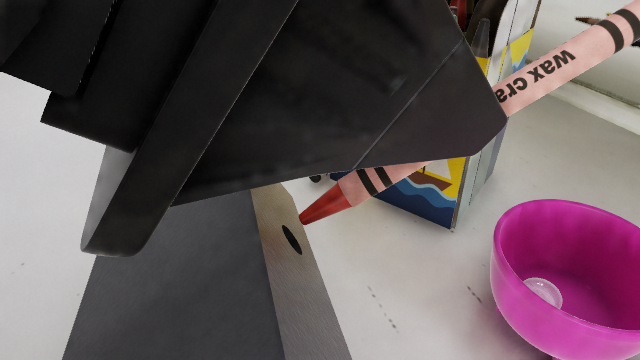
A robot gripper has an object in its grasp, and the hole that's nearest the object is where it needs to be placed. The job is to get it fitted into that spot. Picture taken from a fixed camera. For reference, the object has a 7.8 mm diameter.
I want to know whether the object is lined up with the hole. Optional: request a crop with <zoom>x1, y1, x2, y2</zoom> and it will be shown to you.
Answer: <zoom>260, 130, 430, 300</zoom>
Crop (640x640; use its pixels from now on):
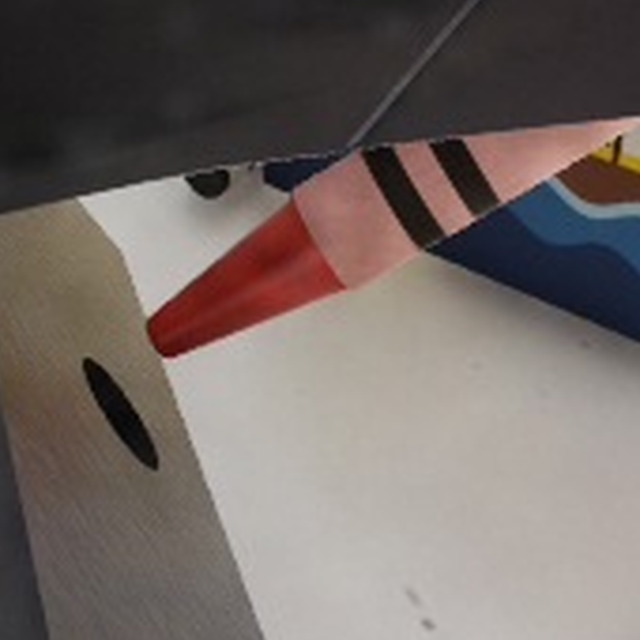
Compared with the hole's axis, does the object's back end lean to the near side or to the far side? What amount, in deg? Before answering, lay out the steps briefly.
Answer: If it were straight, the object would be seen about 80° from end-on
It's seen about 75° from end-on
Its back end leans 80 - 75 = 5° to the near side, so its leading end points to the far side
So: 5° to the near side
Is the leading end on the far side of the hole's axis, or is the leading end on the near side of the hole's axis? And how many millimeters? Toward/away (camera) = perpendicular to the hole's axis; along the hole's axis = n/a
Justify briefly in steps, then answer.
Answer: Leading end at (154, 341), hole at (121, 413)
Gap along the axis ≈ 5.2 mm
Pushed straight in, it lands at (91, 383)
Its miss has a component of 8.4 px to the near side
Scale that way ≈ 3.25 px/mm
Offset = 8.4 / 3.25 = 2.6 mm
So: 2.6 mm to the near side
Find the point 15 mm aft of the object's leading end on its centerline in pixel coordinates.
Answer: (345, 227)
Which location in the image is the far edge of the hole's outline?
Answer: (132, 404)
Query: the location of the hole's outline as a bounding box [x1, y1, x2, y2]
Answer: [82, 357, 159, 470]
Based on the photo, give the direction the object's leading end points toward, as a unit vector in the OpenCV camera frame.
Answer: [-0.84, 0.52, 0.16]
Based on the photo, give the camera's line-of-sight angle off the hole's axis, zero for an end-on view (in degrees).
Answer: 77
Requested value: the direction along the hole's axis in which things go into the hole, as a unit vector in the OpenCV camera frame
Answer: [-0.83, 0.56, 0.08]
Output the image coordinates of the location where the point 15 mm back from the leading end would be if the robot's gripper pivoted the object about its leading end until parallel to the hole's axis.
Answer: (340, 216)
